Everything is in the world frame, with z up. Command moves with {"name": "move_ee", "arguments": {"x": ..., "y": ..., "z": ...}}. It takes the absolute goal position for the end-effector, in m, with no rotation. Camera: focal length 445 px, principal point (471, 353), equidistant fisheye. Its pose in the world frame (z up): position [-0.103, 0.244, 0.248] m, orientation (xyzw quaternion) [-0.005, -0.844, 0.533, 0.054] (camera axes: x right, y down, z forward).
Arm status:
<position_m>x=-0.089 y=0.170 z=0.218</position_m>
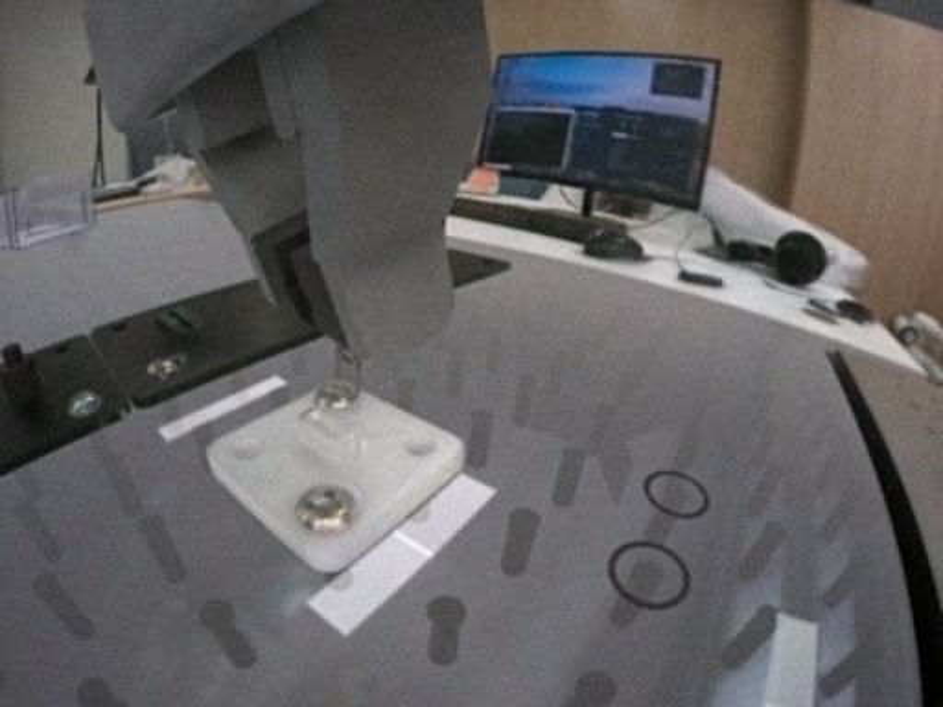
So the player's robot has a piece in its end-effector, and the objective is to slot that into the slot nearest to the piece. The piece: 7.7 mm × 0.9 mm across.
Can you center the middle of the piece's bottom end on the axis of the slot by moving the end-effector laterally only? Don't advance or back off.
{"name": "move_ee", "arguments": {"x": -0.086, "y": 0.173, "z": 0.218}}
